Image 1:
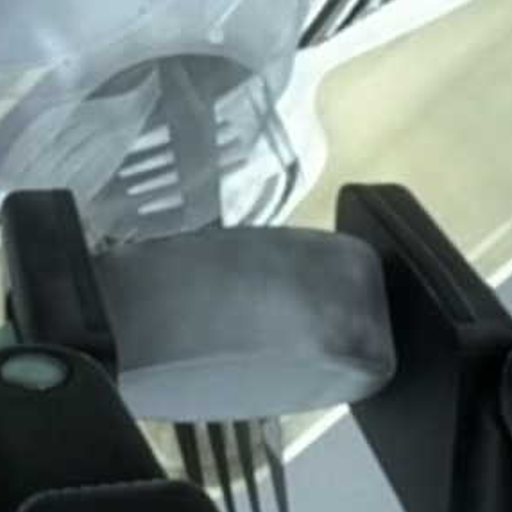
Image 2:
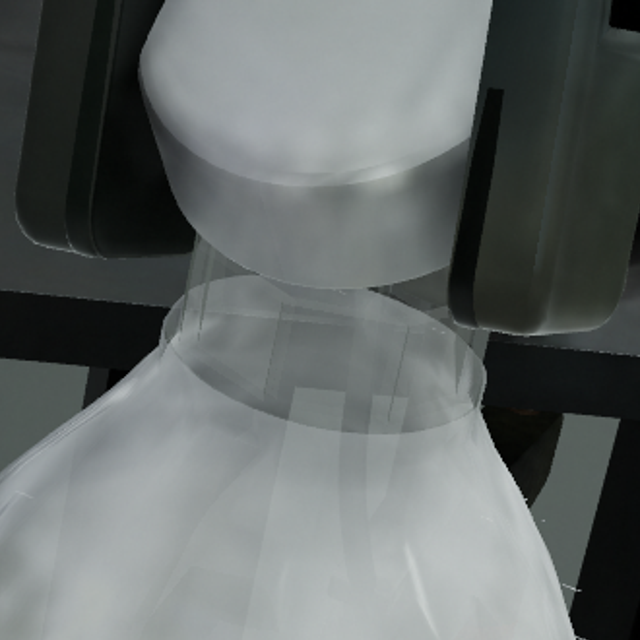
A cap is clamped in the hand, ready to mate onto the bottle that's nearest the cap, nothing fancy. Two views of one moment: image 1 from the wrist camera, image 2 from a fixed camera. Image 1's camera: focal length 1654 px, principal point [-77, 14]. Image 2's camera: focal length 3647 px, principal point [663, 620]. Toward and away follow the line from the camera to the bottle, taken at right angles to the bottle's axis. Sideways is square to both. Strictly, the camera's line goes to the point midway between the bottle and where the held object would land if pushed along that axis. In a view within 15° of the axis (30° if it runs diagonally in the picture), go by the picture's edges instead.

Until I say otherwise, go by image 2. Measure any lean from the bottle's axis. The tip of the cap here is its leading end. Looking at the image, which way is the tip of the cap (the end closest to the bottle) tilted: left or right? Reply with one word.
right
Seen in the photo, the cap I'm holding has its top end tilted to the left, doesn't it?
Yes
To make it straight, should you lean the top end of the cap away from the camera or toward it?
away
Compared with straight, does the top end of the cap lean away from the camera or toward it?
toward
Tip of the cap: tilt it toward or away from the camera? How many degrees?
Toward, 27°
